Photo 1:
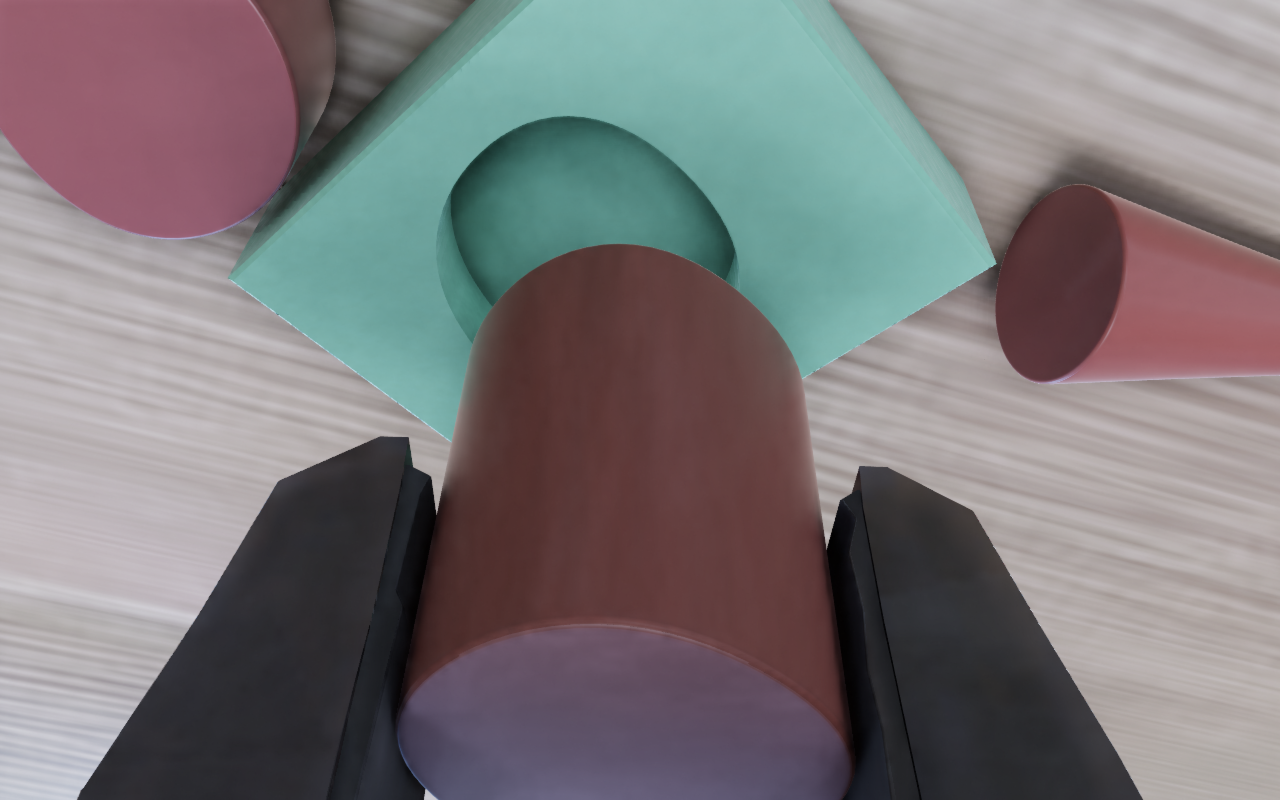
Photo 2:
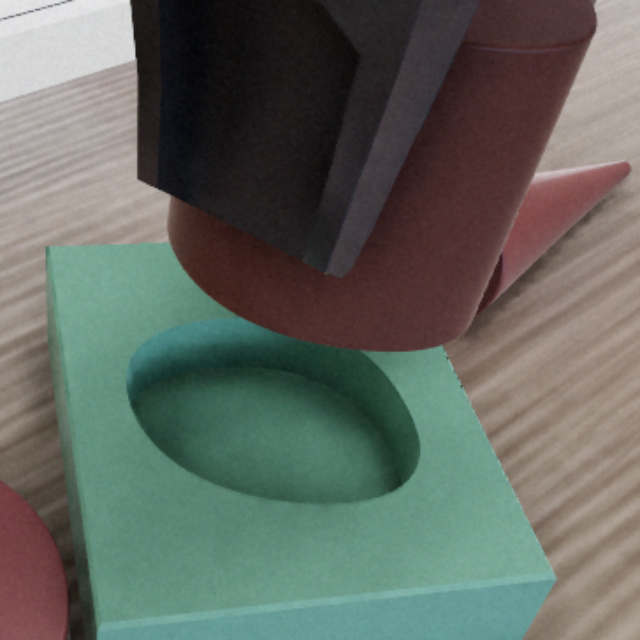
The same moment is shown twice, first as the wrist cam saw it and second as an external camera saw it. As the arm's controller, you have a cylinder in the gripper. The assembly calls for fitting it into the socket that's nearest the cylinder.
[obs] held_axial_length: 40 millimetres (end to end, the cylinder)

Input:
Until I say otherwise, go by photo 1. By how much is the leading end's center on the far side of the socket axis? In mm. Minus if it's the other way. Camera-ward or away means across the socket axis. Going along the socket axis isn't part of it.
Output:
-0.6

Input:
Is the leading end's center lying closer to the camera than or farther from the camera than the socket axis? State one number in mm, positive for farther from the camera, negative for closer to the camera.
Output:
-0.6

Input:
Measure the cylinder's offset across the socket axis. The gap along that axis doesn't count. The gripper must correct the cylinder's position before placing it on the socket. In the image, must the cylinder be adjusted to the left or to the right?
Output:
To the left

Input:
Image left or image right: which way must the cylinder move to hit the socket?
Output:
Image left

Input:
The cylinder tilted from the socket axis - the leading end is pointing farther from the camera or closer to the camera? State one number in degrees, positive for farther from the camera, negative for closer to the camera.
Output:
-4

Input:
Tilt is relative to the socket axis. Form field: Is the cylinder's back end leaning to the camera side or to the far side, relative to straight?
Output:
The back end leans 4° to the far side.
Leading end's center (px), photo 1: (631, 398)
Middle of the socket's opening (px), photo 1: (583, 281)
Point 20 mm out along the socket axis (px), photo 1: (570, 393)
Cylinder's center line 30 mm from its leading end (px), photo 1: (616, 658)
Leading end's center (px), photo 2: (316, 262)
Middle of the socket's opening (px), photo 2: (270, 404)
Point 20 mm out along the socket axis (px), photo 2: (293, 291)
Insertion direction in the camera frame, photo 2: [-0.12, 0.69, 0.72]
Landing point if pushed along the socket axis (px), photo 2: (292, 378)
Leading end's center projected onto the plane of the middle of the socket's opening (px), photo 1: (638, 282)

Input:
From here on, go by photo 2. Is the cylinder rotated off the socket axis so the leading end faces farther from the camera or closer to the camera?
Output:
Farther

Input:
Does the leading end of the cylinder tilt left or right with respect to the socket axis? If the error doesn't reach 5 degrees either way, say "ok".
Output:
ok
